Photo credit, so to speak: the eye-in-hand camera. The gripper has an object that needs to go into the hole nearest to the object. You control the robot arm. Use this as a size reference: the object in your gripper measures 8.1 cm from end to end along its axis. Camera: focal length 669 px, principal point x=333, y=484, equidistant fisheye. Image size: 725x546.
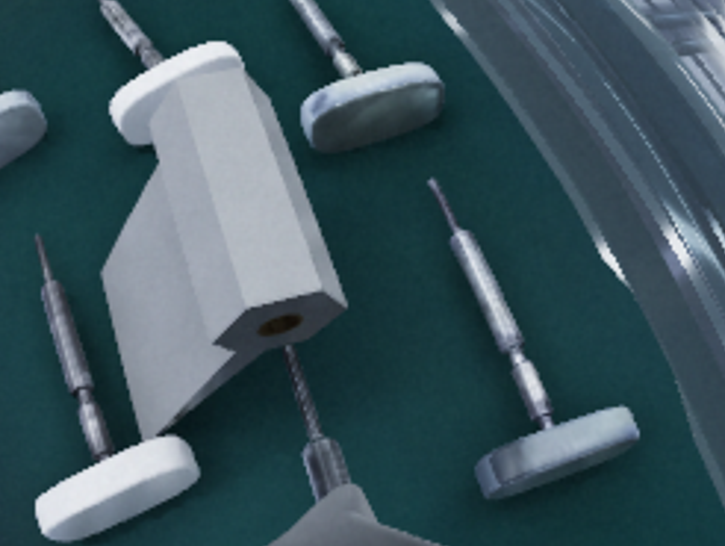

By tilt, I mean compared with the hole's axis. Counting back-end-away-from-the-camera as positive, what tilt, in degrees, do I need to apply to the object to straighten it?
11.6 degrees
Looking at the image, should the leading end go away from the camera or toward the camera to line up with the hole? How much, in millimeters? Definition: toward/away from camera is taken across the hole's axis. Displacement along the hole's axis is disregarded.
toward, 4 mm
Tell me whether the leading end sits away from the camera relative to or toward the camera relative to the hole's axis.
away
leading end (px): x=287, y=347
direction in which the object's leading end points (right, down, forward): [-0.29, -0.90, 0.31]
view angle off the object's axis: 59.3°
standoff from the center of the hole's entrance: 3 mm
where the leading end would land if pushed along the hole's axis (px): x=282, y=332
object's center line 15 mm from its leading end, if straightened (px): x=314, y=430
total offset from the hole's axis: 4 mm
